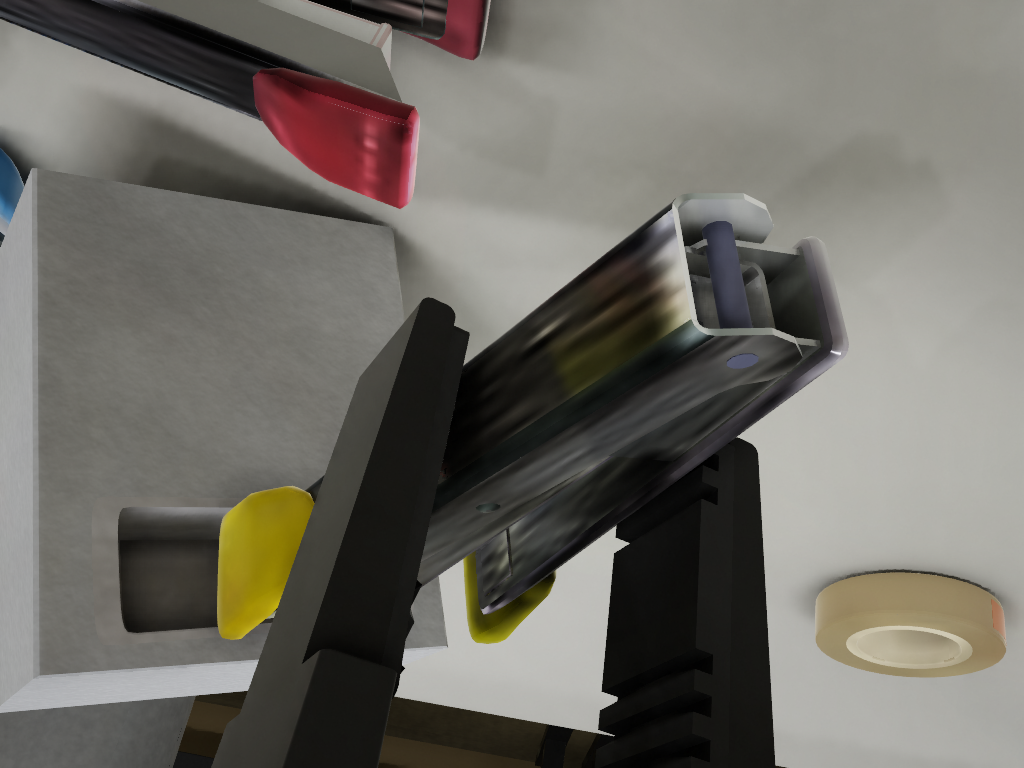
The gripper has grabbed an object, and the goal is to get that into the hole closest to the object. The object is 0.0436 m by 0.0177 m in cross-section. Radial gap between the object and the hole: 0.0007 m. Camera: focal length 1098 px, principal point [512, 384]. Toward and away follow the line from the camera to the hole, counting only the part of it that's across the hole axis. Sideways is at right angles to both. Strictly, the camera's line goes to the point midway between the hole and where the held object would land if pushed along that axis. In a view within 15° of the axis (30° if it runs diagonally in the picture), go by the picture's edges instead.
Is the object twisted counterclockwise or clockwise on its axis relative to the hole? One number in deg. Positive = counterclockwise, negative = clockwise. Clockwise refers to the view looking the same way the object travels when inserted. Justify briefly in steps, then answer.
Across its leading end, its midline runs from [363, 525] to [366, 643]
Matched to the hole, that would run from [357, 525] to [372, 643]
So it's rolled about 7° clockwise
Answer: -7
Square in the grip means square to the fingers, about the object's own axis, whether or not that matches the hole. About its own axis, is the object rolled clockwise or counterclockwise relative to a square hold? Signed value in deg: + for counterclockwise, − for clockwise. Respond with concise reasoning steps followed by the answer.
Across its leading end, its midline runs from [363, 525] to [366, 643]
Square in the fingers, that would run from [378, 528] to [350, 640]
So it's rolled about 16° counterclockwise
Answer: +16
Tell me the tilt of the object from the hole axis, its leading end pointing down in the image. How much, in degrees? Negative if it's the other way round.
+4
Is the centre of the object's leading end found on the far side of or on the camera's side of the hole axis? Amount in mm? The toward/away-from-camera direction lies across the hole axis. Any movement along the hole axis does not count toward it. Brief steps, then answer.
Leading end at [364, 583], hole at [264, 565]
Gap along the axis ≈ 20.8 mm
Pushed straight in, it lands at [308, 613]
Its miss has a component of 13.9 px away from the camera
Scale that way ≈ 5.87 px/mm
Offset = 13.9 / 5.87 = 2.4 mm
Answer: Far side, 2.4 mm
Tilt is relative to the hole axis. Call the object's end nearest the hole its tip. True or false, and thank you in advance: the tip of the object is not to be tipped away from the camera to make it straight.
True
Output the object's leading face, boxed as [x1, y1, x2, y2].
[212, 514, 501, 651]
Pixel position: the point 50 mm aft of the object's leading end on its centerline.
[529, 459]
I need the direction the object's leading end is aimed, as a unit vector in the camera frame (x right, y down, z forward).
[-0.47, 0.41, 0.78]
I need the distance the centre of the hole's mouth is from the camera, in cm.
18.1 cm
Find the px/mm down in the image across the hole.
6.3
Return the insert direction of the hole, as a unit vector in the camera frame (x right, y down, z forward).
[-0.54, 0.37, 0.76]
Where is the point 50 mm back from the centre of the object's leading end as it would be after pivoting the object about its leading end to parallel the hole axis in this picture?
[561, 477]
